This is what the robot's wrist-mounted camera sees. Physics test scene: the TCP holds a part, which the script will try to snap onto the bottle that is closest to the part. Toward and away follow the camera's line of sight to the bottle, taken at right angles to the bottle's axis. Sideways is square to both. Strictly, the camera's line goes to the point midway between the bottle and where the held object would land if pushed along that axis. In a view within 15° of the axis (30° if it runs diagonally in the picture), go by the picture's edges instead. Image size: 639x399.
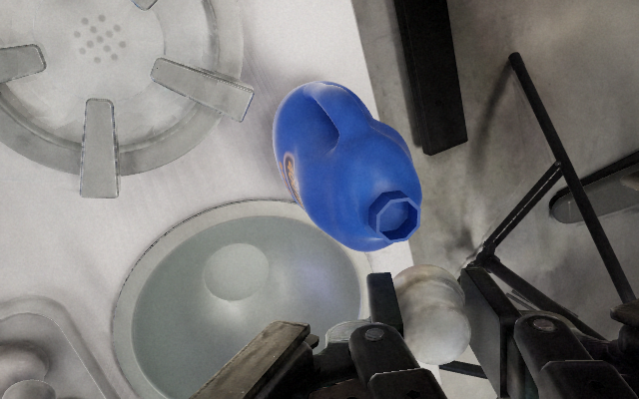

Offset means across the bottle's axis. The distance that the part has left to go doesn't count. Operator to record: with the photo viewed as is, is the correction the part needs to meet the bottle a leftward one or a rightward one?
Rightward
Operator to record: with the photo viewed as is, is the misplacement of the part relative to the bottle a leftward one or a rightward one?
Leftward
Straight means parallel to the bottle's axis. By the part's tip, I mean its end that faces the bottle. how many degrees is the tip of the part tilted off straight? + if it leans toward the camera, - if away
-18°
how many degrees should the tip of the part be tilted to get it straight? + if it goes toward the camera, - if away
+18°
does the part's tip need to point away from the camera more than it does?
no
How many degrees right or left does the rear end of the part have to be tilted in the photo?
8° right.
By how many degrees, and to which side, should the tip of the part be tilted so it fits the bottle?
8° to the left
